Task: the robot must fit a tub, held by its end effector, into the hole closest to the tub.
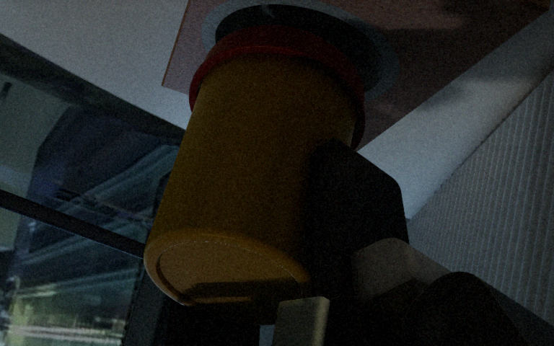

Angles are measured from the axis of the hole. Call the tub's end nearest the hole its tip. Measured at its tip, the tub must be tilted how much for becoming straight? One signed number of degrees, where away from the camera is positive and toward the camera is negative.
-18°

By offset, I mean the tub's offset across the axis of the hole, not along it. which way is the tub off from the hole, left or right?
left
